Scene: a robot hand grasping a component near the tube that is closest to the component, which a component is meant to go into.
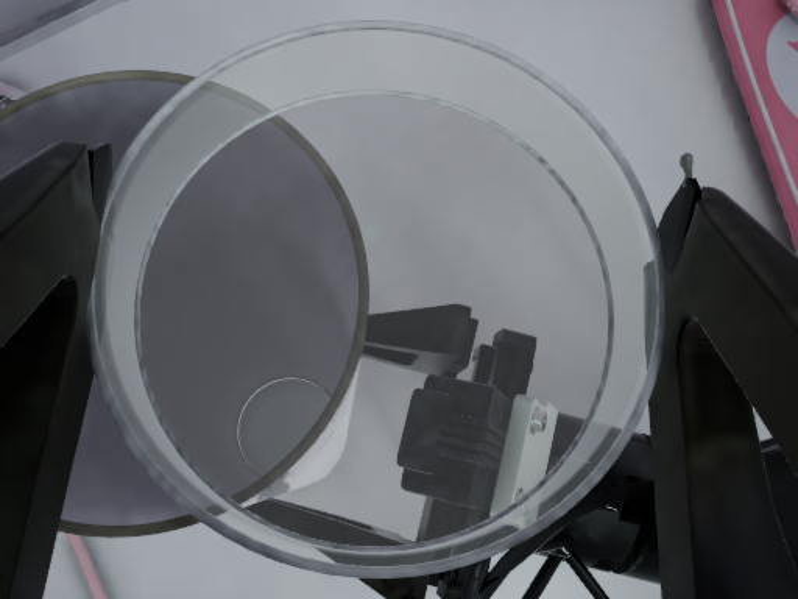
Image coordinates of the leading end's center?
(377, 303)
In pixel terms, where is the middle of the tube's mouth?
(130, 290)
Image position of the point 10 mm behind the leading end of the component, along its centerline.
(380, 279)
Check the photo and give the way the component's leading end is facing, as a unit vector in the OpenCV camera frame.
[-0.06, 0.28, 0.96]
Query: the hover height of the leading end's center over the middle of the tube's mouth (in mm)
8.1 mm
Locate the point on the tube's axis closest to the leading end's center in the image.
(114, 276)
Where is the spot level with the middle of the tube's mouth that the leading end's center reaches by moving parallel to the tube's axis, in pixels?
(375, 315)
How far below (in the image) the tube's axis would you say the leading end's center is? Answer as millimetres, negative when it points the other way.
3.1
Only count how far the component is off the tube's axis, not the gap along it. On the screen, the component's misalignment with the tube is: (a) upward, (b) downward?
(b) downward
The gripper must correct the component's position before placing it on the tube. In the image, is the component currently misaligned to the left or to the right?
To the right
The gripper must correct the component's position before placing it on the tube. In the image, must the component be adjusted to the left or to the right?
To the left
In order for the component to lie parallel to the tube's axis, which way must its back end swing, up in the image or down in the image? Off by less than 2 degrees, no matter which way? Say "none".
Down
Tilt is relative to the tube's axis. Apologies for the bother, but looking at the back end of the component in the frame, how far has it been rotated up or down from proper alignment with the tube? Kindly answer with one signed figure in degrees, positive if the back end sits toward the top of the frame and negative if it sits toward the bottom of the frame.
+5°
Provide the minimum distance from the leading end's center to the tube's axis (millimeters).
33.5 mm
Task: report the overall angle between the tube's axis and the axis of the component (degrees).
5 degrees
